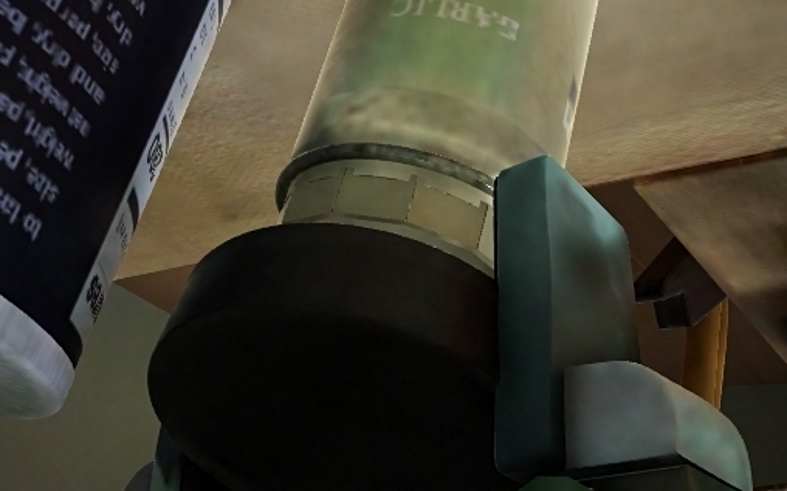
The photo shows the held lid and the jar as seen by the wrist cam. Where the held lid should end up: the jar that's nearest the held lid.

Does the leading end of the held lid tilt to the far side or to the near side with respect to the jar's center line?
Far side
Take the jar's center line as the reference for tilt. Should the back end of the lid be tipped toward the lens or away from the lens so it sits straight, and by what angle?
Away from the lens, 16.0°
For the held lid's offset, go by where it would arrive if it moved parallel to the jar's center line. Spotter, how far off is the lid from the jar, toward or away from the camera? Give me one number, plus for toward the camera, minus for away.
+29 mm
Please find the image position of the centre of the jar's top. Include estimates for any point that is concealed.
(395, 282)
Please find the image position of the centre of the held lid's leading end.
(367, 363)
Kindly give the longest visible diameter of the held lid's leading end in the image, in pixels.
395 px
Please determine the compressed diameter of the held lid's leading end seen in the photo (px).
231 px
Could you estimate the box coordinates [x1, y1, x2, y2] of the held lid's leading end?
[181, 221, 564, 471]
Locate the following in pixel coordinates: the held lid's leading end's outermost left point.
(179, 307)
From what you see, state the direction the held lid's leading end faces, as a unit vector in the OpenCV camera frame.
[0.23, -0.71, 0.67]
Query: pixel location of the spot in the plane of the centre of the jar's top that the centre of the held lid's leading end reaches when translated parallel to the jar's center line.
(414, 200)
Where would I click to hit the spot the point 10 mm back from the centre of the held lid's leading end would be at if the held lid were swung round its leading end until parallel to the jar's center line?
(346, 438)
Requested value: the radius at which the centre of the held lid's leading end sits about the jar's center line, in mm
29 mm
